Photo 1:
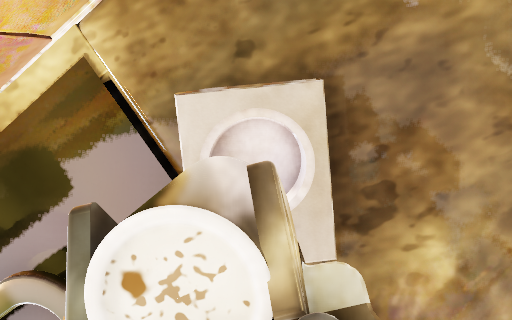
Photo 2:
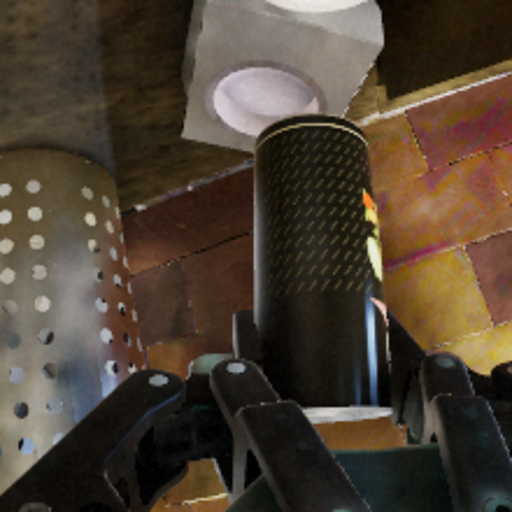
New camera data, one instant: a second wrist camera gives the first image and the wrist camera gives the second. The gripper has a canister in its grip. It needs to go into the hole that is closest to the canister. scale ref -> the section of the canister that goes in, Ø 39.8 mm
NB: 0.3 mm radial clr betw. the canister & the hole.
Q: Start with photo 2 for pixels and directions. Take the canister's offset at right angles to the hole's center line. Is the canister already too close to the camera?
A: Yes
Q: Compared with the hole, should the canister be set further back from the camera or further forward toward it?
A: Further back
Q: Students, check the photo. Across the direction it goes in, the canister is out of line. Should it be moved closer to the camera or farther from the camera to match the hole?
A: Farther
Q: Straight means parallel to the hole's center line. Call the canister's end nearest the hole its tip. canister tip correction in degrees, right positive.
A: 7
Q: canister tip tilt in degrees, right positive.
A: -7
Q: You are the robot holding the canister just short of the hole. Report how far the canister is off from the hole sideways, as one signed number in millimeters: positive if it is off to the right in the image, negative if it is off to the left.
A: +17.9 mm
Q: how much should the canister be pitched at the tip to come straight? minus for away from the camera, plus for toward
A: -4°
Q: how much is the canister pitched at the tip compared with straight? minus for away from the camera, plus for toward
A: +4°
